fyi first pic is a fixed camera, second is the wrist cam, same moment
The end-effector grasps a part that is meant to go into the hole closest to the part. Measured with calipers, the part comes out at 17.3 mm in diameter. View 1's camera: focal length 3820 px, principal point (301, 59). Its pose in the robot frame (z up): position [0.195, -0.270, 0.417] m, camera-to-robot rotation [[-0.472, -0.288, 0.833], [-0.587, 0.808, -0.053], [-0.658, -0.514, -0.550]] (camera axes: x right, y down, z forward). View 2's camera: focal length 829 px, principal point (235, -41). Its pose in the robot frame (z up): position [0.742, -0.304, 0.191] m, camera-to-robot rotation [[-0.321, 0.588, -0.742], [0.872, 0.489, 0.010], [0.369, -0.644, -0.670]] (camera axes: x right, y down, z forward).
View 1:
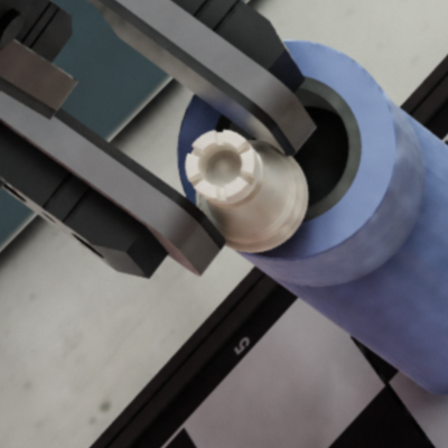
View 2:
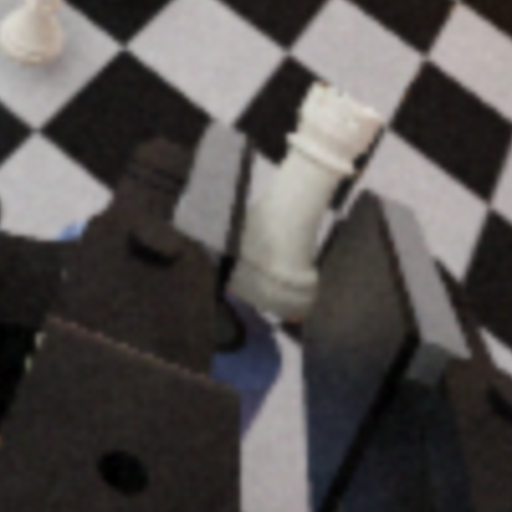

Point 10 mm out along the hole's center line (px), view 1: (275, 138)
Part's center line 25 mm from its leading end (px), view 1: (224, 168)
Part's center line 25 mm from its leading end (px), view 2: (336, 124)
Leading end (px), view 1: (253, 198)
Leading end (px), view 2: (251, 283)
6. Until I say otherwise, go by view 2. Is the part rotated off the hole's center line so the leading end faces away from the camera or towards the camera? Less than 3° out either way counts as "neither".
neither
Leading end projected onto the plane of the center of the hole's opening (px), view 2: (231, 321)
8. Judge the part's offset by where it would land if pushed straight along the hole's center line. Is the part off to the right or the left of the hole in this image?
The right
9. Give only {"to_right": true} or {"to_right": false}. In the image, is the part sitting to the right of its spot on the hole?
{"to_right": true}
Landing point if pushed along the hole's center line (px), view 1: (260, 203)
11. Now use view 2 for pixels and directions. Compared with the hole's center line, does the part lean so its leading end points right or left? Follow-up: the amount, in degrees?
Right, 1.3°
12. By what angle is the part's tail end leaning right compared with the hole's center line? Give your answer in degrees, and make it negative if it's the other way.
-1.3
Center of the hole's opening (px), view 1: (286, 149)
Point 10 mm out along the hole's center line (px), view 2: (207, 229)
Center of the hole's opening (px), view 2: (171, 294)
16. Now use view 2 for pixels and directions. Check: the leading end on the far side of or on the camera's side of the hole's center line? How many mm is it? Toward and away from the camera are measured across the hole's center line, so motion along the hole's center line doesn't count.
Far side, 3.4 mm
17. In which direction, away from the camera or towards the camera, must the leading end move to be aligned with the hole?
Towards
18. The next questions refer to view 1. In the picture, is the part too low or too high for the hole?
It's too low in the picture.
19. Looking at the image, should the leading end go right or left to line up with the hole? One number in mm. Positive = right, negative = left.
4.1
